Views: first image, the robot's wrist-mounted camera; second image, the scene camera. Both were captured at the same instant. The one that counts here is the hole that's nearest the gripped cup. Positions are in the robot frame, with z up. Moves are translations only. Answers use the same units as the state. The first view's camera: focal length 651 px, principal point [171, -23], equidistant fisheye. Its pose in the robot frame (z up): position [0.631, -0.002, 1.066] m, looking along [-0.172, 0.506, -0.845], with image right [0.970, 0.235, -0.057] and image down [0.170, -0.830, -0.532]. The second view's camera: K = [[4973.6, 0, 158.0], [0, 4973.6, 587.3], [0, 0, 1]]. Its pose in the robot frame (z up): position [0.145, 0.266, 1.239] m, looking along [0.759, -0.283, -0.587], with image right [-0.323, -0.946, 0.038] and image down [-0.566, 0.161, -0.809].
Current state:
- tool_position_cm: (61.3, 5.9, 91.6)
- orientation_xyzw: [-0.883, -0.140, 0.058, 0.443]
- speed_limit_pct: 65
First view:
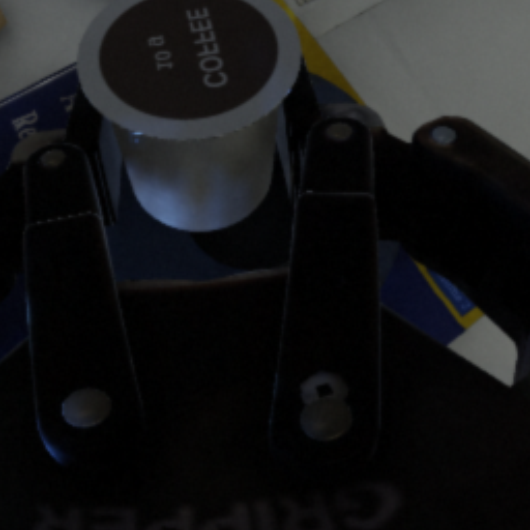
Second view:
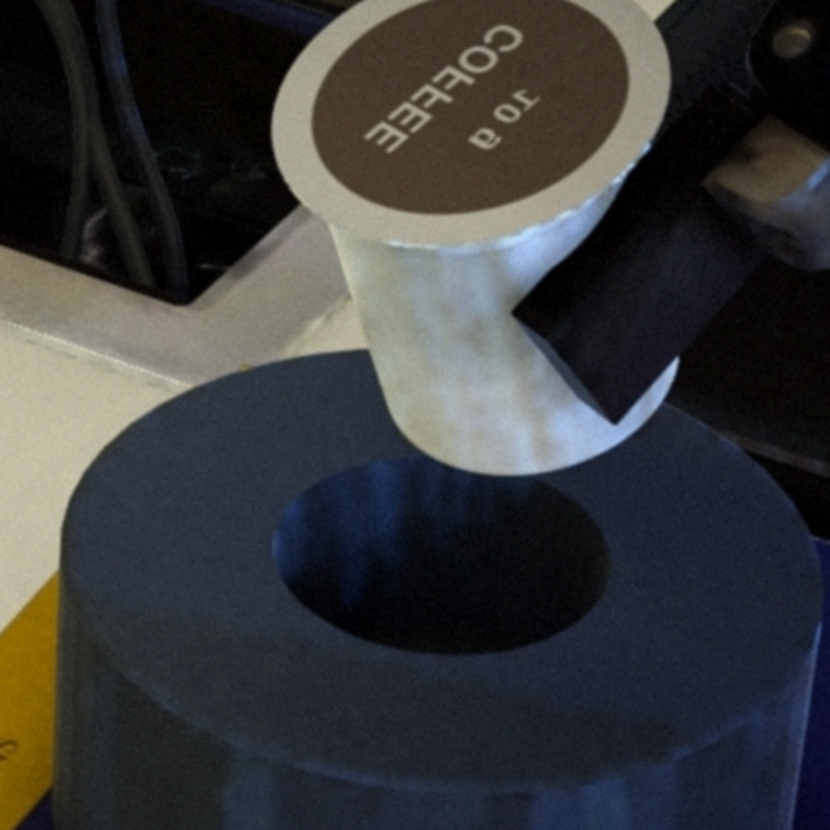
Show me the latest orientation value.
[-0.883, -0.140, 0.058, 0.443]

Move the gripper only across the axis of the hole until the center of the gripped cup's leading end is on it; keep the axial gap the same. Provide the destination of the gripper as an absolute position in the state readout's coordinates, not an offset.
(62.8, 6.2, 91.6)

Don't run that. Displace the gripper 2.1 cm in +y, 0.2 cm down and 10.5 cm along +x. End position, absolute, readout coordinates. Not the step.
(71.8, 8.0, 91.4)
